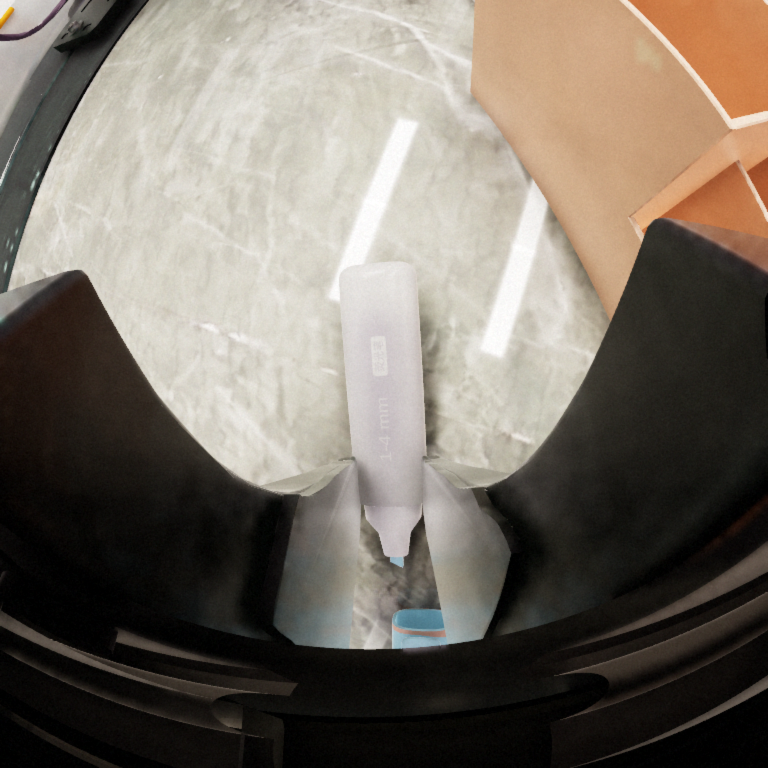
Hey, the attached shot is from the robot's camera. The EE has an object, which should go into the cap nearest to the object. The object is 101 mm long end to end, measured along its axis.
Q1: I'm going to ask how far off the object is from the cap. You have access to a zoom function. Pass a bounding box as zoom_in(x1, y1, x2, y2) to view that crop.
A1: zoom_in(290, 460, 470, 640)
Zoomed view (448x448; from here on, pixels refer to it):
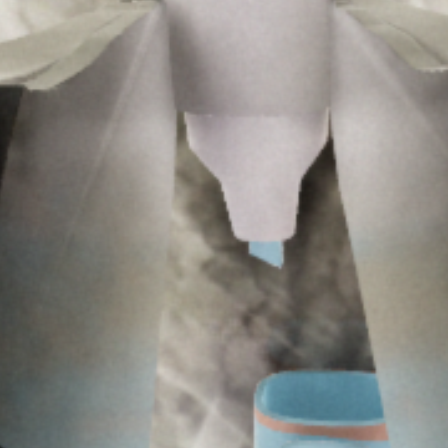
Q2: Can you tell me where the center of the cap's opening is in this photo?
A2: [331, 396]
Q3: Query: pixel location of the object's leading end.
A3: [273, 264]
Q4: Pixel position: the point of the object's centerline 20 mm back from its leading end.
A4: [265, 144]
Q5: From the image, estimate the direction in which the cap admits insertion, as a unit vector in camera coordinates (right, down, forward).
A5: [0.00, 1.00, 0.03]
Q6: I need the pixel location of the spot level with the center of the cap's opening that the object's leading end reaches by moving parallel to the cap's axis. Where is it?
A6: [271, 397]
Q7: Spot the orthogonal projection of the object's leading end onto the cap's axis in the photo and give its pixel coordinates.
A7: [336, 263]
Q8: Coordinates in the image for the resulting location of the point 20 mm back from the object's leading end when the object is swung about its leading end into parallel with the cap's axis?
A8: [273, 136]
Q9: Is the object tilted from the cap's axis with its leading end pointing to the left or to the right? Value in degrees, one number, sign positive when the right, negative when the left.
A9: 3.0
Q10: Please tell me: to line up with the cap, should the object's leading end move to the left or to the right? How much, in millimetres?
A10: 9.0 mm right
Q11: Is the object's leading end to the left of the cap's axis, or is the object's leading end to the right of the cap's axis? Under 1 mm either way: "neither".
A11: Left
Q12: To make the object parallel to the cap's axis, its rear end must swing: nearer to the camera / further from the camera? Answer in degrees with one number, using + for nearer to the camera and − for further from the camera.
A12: -7.6
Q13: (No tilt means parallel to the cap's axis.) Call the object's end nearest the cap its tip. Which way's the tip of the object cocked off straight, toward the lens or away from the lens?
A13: Away
